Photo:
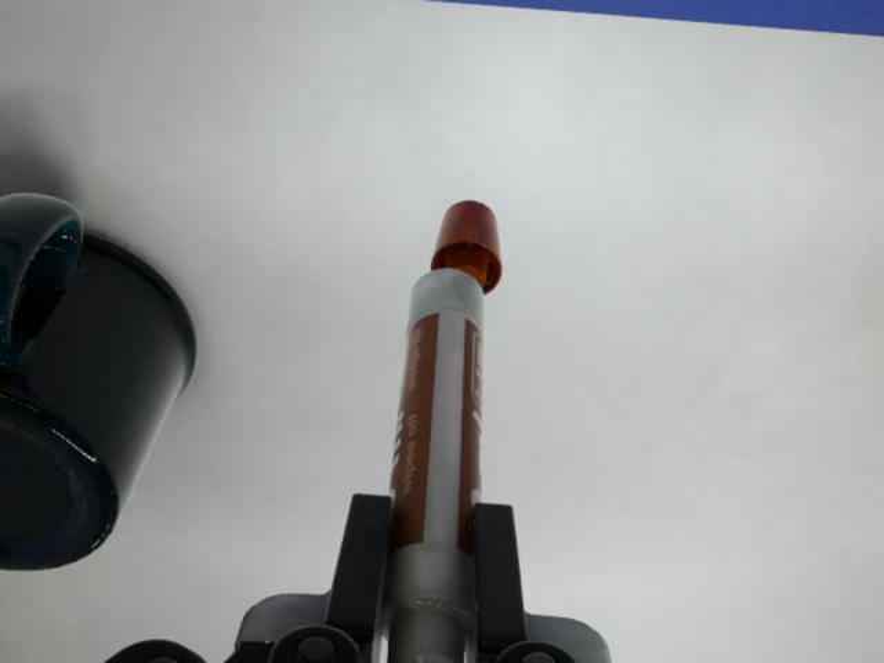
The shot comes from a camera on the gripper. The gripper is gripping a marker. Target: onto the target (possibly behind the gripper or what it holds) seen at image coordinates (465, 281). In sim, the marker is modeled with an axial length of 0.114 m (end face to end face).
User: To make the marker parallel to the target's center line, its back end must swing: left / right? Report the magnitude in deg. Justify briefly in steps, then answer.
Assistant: Leading end at [447, 298]
50 mm back along its center line: [438, 446]
If it were straight, that would be at [435, 445]
The difference has a component of 3.0 px right
At about 5.1 px/mm, that's 3.0 / 5.1 = 0.6 mm
Its back end leans asin(0.6 / 50) = 1° that way, so its leading end points left
Final answer: 1 degree left

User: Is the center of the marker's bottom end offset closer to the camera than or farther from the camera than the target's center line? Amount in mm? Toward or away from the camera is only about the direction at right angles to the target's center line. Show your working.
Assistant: Leading end at [447, 298], target at [465, 281]
Gap along the axis ≈ 12.3 mm
Pushed straight on, it lands at [449, 269]
Its miss has a component of 11.1 px closer to the camera
Scale that way ≈ 3.35 px/mm
Offset = 11.1 / 3.35 = 3.3 mm
Final answer: 3.3 mm closer
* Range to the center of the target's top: 24.1 cm
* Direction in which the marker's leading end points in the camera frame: [0.04, -0.61, 0.79]
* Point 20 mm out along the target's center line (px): [462, 330]
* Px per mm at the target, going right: 4.0
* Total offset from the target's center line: 5.3 mm
